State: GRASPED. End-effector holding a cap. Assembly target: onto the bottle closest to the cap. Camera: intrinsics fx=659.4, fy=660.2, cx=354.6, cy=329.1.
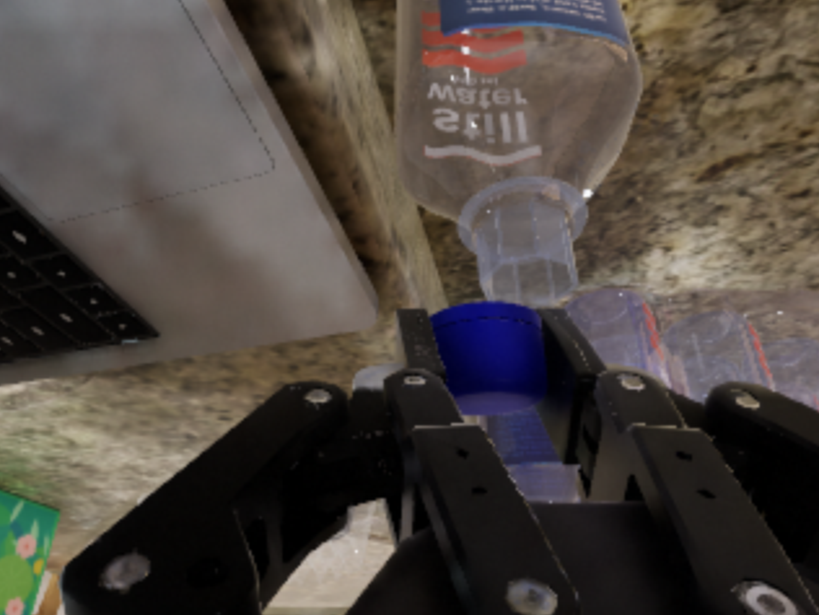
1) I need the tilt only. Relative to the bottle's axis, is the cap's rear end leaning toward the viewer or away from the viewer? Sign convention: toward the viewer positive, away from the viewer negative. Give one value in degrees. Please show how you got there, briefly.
Leading end at (480, 324)
20 mm back along its center line: (486, 402)
If it were straight, that would be at (485, 396)
The difference has a component of 7.6 px away from the viewer
At about 1.9 px/mm, that's 7.6 / 1.9 = 4.0 mm
Its rear end leans asin(4.0 / 20) = 12° that way, so its leading end points toward the viewer
Final answer: -12
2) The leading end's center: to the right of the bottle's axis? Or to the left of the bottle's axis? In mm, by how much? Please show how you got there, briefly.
Leading end at (480, 324), bottle at (529, 283)
Gap along the axis ≈ 6.8 mm
Pushed straight on, it lands at (478, 302)
Its miss has a component of 51.7 px to the left
Scale that way ≈ 4.11 px/mm
Offset = 51.7 / 4.11 = 12.6 mm
Final answer: 12.6 mm left
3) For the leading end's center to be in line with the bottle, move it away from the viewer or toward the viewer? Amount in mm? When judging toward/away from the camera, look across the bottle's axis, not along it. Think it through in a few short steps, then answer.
Leading end at (480, 324), bottle at (529, 283)
Gap along the axis ≈ 6.8 mm
Pushed straight on, it lands at (478, 302)
Its miss has a component of 13.1 px away from the viewer
Scale that way ≈ 2.31 px/mm
Offset = 13.1 / 2.31 = 5.7 mm
Final answer: 5.7 mm toward
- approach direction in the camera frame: [0.04, -0.84, 0.53]
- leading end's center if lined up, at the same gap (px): (531, 306)
